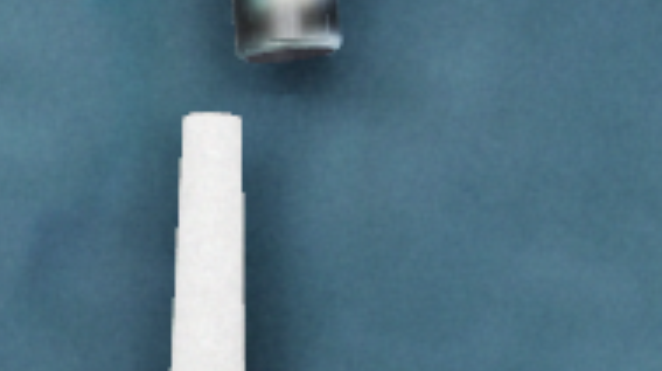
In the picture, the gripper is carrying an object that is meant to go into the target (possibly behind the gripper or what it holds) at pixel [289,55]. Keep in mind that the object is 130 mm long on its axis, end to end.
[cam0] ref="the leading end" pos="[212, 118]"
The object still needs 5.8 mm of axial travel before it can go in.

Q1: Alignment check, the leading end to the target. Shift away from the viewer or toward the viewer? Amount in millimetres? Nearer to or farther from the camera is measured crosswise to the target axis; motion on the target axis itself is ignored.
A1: Hard to tell from this view: somewhere between 2.0 mm toward and 10.0 mm away. A closer look or another angle would help.
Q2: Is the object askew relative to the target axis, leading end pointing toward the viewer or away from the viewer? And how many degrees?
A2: 4 degrees away
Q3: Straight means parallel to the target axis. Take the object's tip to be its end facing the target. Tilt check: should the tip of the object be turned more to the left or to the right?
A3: left
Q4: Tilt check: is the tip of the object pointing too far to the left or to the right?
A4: right
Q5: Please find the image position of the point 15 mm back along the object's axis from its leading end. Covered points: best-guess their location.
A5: [209, 265]
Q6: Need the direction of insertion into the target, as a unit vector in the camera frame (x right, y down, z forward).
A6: [-0.09, -0.98, -0.20]
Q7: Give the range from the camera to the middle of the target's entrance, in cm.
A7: 15.0 cm
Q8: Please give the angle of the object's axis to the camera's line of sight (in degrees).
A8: 82
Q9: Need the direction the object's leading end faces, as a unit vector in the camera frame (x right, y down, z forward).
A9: [0.02, -0.99, -0.14]
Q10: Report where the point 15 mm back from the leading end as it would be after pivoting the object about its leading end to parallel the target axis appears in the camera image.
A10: [225, 264]
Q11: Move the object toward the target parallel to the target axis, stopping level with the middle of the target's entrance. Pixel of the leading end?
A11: [207, 59]
